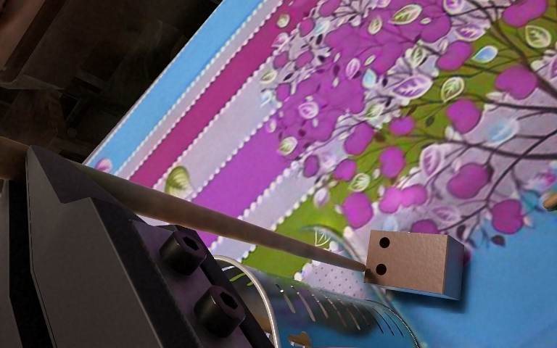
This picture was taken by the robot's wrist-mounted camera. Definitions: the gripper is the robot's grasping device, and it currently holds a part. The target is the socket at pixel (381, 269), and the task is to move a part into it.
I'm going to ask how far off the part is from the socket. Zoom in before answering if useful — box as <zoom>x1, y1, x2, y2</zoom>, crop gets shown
<zoom>300, 230, 400, 330</zoom>
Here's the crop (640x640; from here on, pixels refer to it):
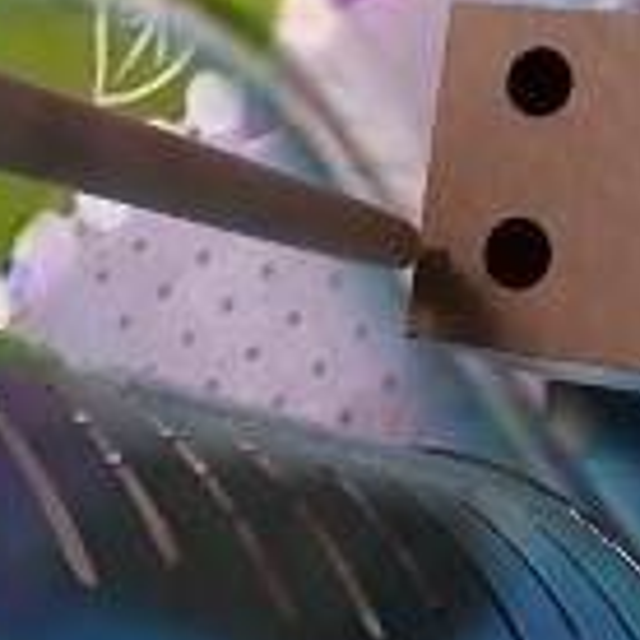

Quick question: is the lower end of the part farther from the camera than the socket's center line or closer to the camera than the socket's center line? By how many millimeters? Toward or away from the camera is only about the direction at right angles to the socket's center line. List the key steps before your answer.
Leading end at (403, 246), socket at (517, 253)
Gap along the axis ≈ 3.6 mm
Pushed straight in, it lands at (420, 252)
Its miss has a component of 92.8 px farther from the camera
Scale that way ≈ 9.84 px/mm
Offset = 92.8 / 9.84 = 9.4 mm
Final answer: Farther, 9.4 mm

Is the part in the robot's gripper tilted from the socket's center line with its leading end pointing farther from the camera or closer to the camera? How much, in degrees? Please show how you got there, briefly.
If it were straight, the part would be seen about 29° from end-on
It's seen about 17° from end-on
Its tail end leans 29 - 17 = 12° closer to the camera, so its leading end points farther from the camera
Final answer: Farther, 12 degrees

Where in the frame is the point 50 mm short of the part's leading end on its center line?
(215, 188)

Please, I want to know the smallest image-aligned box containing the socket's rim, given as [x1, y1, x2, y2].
[483, 216, 552, 291]

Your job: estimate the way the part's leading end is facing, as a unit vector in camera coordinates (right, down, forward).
[0.46, 0.27, 0.85]
